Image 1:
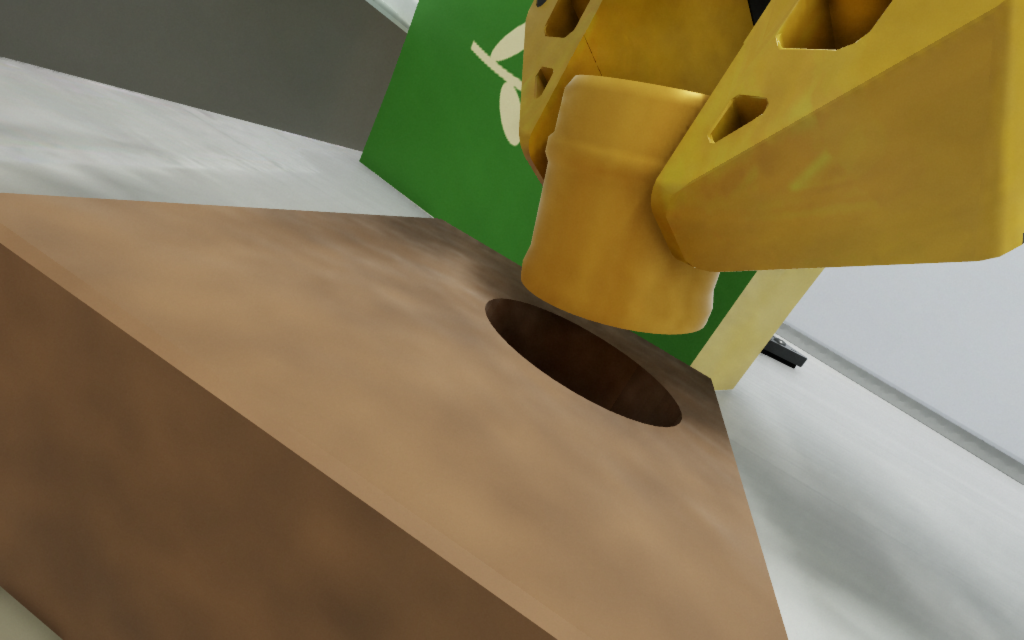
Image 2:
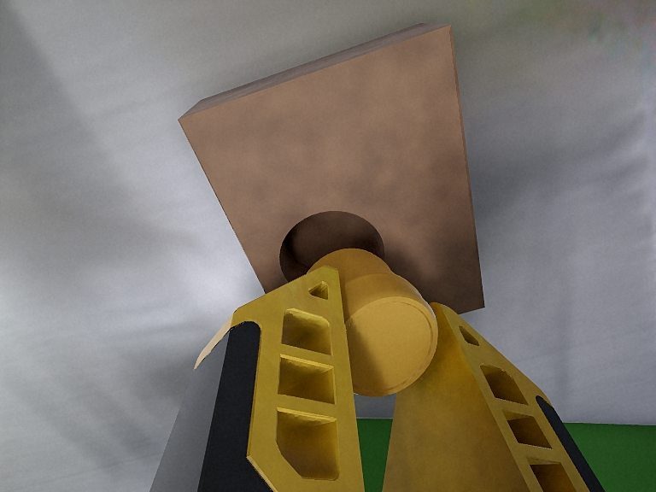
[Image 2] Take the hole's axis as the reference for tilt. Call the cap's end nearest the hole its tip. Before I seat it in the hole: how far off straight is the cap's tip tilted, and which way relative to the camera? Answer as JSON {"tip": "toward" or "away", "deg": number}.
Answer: {"tip": "away", "deg": 11.0}
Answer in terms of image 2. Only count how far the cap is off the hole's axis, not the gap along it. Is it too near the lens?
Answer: No
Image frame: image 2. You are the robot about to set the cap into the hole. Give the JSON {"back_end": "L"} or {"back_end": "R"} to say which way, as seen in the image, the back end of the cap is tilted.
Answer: {"back_end": "R"}
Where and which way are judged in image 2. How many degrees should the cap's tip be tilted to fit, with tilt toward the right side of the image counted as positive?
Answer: 13.3°
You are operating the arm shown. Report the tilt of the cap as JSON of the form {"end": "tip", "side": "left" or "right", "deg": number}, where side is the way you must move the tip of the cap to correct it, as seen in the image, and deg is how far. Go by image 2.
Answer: {"end": "tip", "side": "right", "deg": 13.3}
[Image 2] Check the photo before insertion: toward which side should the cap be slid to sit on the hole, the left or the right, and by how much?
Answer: The left, 2.9 mm
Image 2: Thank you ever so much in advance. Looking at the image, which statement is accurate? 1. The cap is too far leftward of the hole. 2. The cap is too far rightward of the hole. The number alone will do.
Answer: 2
